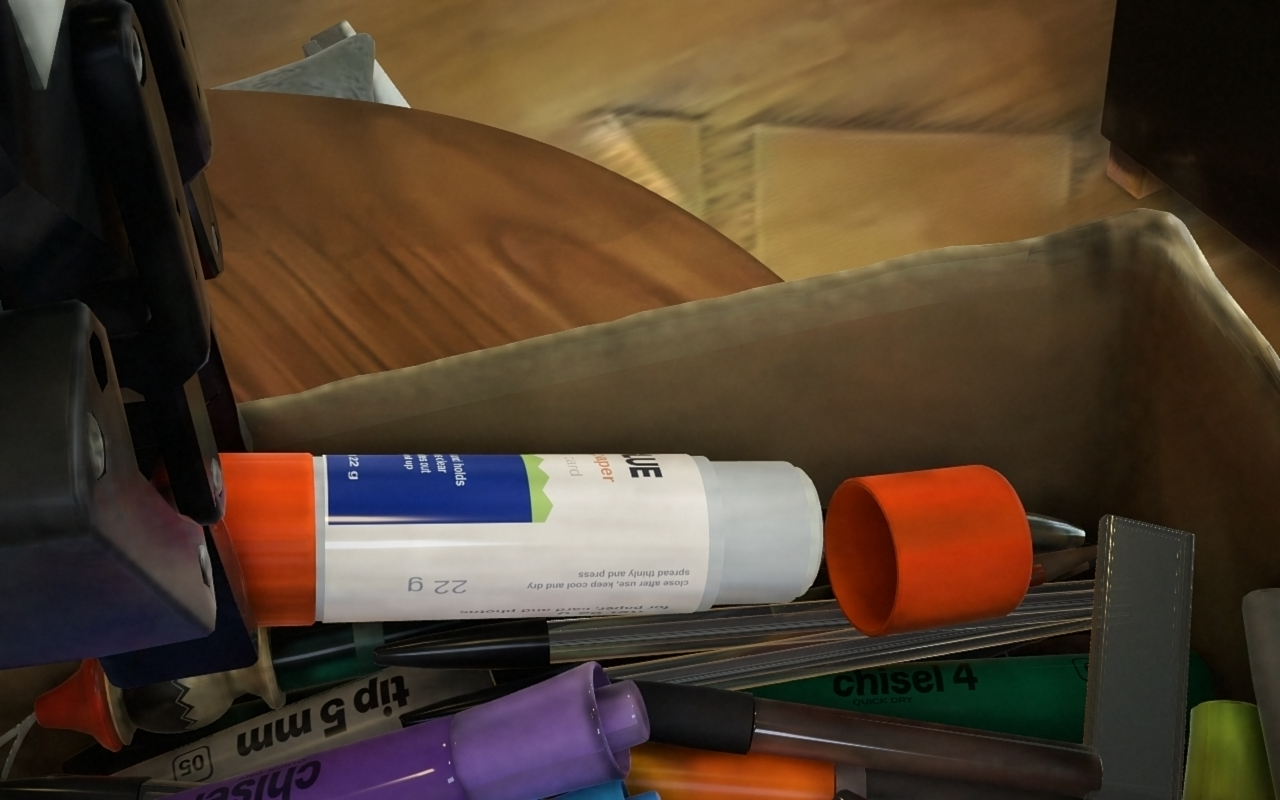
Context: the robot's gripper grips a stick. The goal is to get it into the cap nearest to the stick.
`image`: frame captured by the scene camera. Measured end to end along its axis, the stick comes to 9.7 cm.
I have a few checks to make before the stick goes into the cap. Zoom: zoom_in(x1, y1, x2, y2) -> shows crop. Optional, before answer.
zoom_in(220, 30, 990, 800)
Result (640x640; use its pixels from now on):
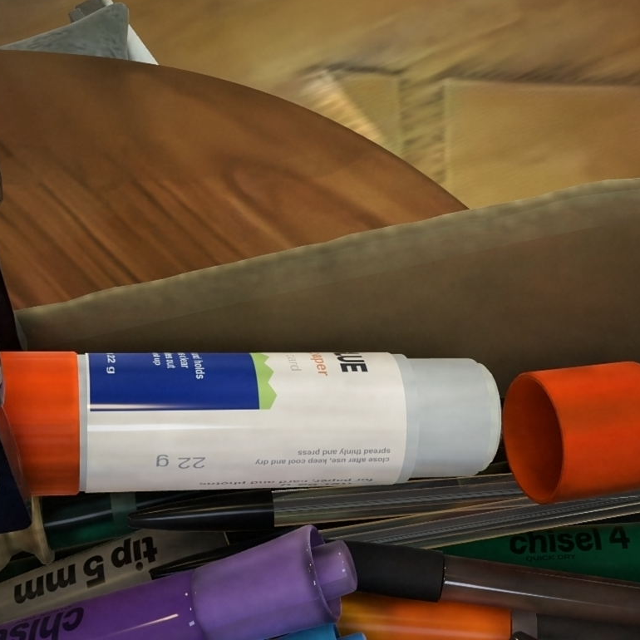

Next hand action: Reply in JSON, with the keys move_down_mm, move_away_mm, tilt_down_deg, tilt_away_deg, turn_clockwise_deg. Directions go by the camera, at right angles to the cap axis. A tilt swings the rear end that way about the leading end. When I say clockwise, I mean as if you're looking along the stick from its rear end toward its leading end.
{"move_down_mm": 5.5, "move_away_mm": -1.4, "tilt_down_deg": 6, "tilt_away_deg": -4, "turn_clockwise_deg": 0}

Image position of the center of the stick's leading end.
[483, 417]

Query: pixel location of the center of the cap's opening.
[532, 438]

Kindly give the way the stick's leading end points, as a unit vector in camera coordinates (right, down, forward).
[0.96, 0.02, 0.26]

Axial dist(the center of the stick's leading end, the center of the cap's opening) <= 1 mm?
no

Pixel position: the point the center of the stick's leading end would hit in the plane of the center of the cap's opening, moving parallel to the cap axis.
[525, 412]

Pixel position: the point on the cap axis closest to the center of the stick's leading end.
[489, 443]

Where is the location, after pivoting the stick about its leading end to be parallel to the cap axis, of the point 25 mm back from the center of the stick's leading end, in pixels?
[367, 429]
